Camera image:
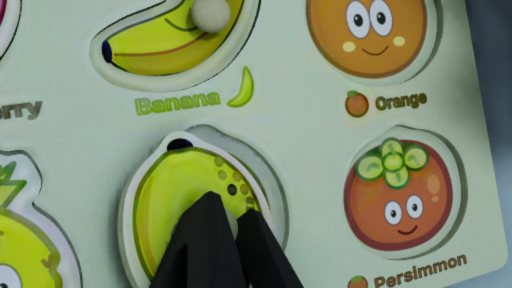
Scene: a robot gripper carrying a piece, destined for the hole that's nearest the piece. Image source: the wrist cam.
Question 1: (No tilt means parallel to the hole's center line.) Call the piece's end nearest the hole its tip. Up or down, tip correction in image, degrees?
Up 17°

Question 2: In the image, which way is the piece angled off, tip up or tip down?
Tip down

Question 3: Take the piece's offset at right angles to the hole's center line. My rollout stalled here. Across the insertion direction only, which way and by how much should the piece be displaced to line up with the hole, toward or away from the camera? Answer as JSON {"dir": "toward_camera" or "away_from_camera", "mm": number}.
{"dir": "away_from_camera", "mm": 7}

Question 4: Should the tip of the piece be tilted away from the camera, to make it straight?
Yes

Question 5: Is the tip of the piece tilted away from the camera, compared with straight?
No

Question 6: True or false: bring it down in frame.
False

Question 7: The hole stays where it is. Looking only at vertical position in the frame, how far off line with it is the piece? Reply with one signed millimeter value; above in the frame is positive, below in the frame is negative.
-5 mm
